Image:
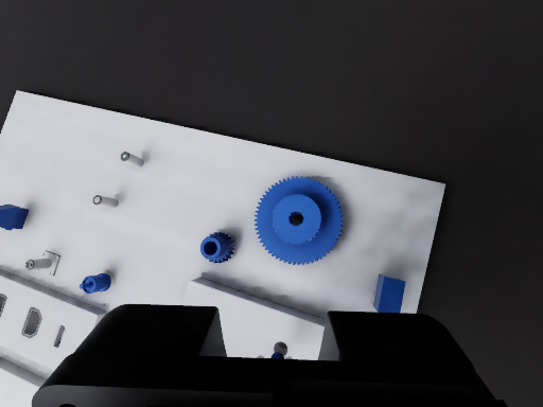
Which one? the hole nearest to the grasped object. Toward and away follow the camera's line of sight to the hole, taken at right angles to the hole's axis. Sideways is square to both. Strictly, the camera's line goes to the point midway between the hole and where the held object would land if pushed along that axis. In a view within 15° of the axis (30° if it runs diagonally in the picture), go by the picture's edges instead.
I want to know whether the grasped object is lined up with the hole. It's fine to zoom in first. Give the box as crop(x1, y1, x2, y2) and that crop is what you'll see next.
crop(240, 297, 350, 407)
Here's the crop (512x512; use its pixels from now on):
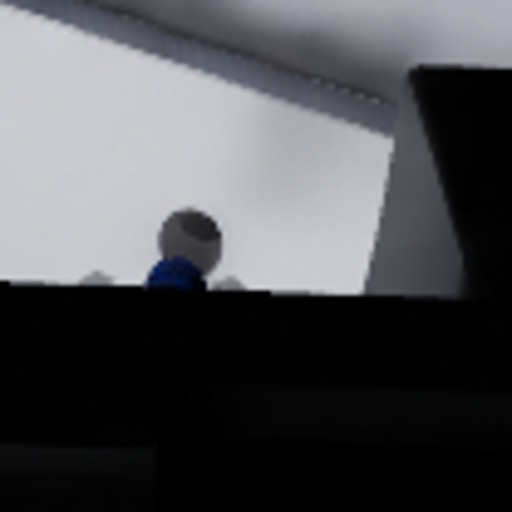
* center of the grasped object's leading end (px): [175, 290]
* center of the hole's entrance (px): [190, 243]
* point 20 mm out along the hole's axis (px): [167, 303]
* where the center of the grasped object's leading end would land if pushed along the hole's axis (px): [193, 244]
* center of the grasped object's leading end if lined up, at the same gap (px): [172, 289]
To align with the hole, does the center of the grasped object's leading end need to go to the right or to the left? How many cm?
0.0 cm
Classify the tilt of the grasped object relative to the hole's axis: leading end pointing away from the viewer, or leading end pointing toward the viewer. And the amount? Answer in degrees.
Hard to tell from this view: somewhere between 28° toward and 22° away. I'd look again from closer, or from another side.
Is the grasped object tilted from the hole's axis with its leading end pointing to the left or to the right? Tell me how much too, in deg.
Unclear from this view: somewhere between 26° left and 24° right. I'd look again from closer, or from another side.
